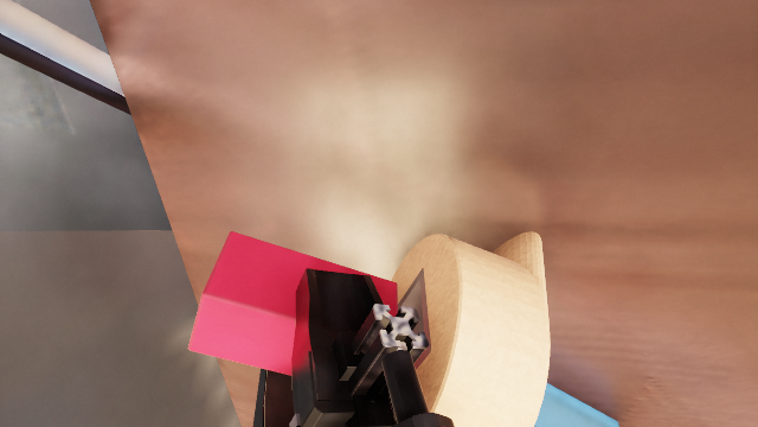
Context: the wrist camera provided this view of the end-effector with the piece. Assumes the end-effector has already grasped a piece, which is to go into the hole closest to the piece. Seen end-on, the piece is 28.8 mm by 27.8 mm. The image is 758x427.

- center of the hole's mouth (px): (401, 338)
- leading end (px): (382, 337)
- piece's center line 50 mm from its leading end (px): (240, 298)
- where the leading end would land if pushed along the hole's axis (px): (393, 341)
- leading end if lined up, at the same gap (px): (390, 335)

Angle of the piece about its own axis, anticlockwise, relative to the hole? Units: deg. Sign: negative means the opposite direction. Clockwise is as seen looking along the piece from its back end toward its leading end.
-2.1

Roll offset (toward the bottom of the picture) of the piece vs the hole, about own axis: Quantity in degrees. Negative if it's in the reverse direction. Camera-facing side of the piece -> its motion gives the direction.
2.1

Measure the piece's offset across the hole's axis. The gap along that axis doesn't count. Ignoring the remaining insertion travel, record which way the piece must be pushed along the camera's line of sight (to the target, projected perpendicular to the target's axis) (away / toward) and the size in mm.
Toward, 8 mm

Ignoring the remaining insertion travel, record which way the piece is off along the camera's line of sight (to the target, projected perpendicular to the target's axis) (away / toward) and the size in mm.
Away, 8 mm

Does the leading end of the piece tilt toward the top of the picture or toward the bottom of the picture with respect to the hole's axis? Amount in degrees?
up, 1.5 degrees

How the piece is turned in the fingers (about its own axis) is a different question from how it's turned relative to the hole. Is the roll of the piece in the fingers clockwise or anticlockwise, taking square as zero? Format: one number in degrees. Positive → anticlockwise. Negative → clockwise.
-1.8
